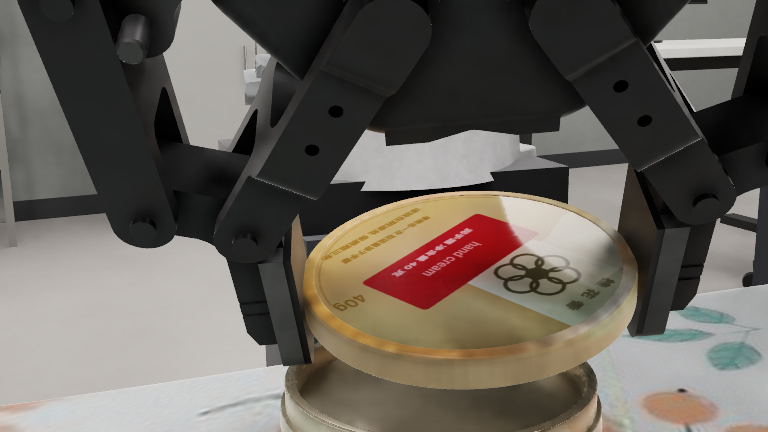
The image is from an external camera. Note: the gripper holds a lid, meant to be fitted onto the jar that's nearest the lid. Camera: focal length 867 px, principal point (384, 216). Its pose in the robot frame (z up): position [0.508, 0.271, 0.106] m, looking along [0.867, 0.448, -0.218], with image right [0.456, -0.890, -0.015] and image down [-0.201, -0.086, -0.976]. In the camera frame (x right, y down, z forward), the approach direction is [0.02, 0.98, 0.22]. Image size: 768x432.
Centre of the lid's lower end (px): (466, 287)
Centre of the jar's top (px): (439, 370)
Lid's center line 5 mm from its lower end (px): (465, 268)
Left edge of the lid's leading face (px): (306, 293)
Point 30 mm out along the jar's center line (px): (439, 245)
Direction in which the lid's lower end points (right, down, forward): [0.09, 0.89, 0.44]
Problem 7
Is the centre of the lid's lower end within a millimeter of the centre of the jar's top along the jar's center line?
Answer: No
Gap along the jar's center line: 19.8 mm
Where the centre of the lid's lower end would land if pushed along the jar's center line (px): (466, 369)
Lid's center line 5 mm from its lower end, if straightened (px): (467, 266)
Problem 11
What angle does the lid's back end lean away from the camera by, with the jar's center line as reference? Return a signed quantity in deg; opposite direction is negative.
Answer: -14.0
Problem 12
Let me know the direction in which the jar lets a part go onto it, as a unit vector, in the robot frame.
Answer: [0.00, 0.00, -1.00]
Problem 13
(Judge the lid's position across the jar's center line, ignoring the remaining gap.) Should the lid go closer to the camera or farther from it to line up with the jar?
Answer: Closer
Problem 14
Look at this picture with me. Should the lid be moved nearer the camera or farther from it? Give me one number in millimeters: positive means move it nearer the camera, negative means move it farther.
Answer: +1.3 mm
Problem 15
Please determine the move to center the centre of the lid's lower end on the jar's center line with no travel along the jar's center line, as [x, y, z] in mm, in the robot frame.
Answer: [-3.6, 5.3, 0.0]
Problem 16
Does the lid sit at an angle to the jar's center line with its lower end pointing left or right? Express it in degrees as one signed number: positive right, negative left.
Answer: 3.1
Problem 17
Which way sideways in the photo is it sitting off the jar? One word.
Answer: right
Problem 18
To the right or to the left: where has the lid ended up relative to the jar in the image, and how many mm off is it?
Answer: To the right, 6.3 mm
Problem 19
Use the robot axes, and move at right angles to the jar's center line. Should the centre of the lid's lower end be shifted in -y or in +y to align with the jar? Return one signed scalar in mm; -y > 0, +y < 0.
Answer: -5.3
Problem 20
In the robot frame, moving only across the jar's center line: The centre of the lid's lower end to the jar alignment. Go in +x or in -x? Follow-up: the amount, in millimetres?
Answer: -x, 3.6 mm
